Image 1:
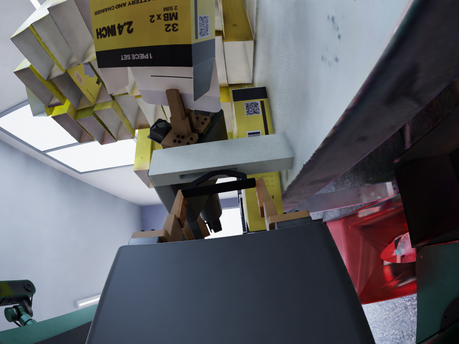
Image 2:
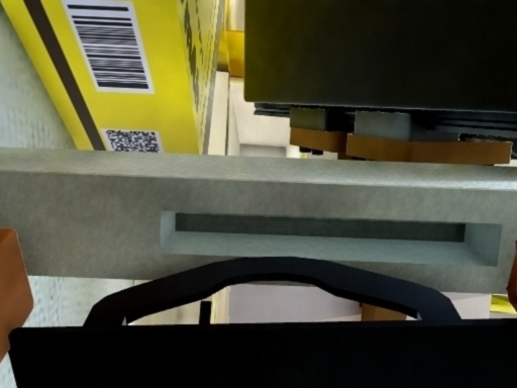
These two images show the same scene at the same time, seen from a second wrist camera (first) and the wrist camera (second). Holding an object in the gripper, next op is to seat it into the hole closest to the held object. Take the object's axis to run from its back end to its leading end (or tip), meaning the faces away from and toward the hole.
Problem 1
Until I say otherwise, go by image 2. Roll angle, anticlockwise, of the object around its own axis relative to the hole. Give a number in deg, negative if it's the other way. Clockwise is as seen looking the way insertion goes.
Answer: 3

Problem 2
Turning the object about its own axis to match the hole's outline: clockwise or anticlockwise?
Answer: clockwise

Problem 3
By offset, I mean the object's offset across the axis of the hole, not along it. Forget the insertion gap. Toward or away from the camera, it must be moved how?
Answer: Toward the camera

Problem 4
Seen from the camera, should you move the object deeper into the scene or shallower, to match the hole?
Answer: Shallower

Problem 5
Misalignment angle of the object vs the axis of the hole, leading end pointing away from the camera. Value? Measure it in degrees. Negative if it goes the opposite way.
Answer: -12

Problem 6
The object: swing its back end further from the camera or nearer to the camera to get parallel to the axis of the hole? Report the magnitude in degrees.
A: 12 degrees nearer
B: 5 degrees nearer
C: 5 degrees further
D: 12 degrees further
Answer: A

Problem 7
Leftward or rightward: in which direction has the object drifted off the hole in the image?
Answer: Leftward

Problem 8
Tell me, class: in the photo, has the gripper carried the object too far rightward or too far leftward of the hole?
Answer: It has carried it too far leftward.

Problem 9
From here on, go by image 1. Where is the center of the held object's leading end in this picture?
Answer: (218, 170)

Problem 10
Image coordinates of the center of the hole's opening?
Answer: (208, 173)

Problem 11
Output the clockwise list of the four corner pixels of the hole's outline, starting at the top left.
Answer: (178, 175), (237, 167), (238, 172), (180, 179)

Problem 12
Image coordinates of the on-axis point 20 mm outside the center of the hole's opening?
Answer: (208, 191)

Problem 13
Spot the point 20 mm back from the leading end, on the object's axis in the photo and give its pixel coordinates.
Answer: (218, 185)

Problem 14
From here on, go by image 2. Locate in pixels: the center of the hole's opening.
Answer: (329, 238)

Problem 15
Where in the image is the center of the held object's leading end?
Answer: (269, 260)

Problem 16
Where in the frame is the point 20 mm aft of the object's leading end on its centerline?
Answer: (271, 337)

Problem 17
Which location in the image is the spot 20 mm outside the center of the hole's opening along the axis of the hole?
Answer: (348, 280)

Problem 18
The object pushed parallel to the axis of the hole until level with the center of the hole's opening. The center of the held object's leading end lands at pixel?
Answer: (269, 258)

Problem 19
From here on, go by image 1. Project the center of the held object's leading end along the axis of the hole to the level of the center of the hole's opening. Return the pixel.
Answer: (218, 169)

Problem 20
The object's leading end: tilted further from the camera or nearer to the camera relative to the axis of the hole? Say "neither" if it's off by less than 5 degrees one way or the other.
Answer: further

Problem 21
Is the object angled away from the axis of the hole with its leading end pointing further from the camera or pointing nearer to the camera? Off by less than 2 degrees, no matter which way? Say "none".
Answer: further
